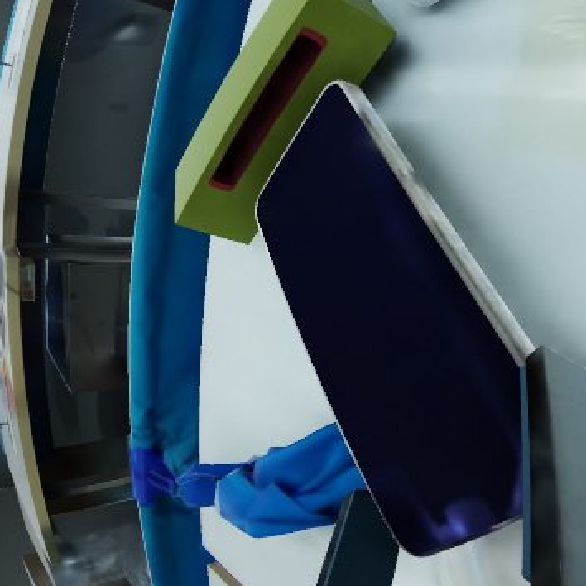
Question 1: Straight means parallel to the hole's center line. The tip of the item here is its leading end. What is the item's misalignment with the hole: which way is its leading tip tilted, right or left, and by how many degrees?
Left, 6 degrees

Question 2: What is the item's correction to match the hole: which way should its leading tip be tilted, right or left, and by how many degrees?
Right, 6 degrees

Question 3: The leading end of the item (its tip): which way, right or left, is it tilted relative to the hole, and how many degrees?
Left, 6°

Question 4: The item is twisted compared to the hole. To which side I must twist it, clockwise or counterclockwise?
Clockwise

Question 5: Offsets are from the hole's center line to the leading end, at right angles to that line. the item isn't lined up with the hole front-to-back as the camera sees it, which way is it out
back, away from the camera

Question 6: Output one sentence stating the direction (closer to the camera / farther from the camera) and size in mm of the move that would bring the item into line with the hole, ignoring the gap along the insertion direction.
Move it 12.9 mm closer to the camera.

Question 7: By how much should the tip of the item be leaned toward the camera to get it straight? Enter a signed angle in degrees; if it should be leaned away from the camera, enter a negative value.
-8°

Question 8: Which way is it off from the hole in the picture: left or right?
Right

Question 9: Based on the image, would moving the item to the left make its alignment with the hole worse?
No

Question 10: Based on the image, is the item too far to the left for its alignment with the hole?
No
